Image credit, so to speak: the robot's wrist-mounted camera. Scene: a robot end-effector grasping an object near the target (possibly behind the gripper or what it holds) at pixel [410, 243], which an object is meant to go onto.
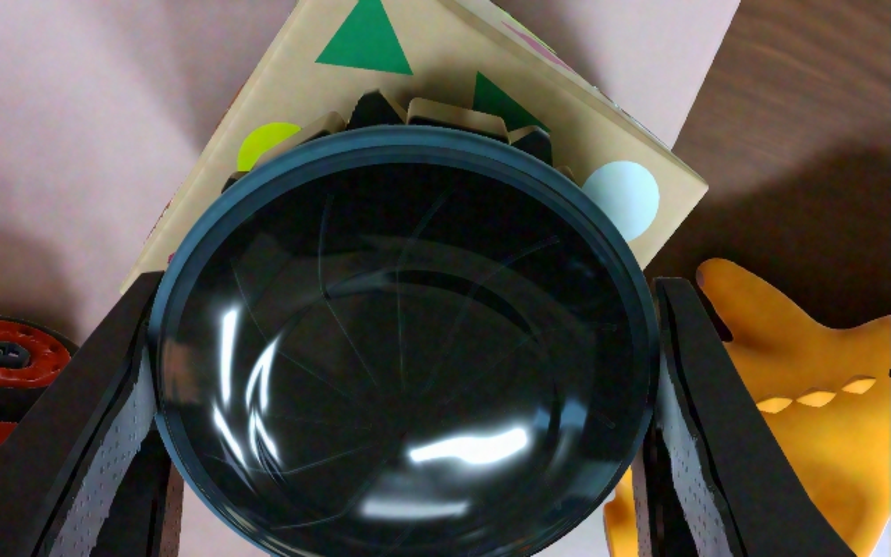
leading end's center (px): (410, 297)
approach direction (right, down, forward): [-0.03, -0.36, 0.93]
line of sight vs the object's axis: 22°
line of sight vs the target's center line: 19°
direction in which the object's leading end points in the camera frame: [-0.01, -0.36, 0.93]
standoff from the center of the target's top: 5 mm
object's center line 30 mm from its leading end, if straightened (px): (410, 414)
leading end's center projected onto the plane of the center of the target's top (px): (410, 281)

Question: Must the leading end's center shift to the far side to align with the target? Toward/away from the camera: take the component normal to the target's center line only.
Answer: no
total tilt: 1°
